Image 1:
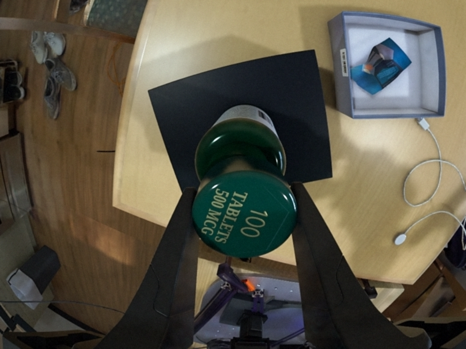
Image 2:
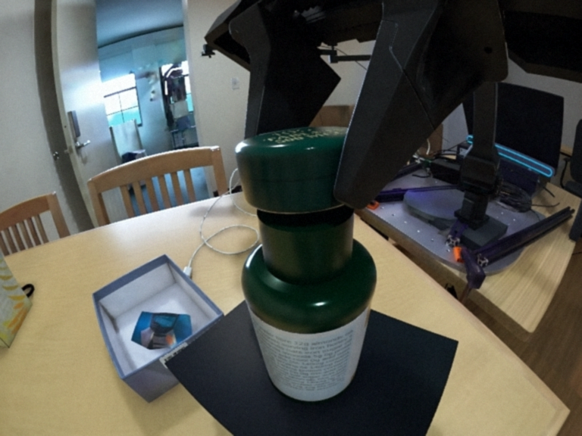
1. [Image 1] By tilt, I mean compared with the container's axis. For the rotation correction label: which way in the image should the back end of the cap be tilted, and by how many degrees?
Left, 4°

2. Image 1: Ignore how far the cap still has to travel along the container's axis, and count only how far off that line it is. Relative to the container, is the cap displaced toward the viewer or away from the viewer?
Away from the viewer

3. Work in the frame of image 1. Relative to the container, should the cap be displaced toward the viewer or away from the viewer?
Toward the viewer

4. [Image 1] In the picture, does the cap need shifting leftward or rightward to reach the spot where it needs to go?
It needs shifting leftward.

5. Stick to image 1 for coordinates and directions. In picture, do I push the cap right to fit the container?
No

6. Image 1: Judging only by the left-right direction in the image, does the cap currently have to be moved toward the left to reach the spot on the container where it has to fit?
Yes
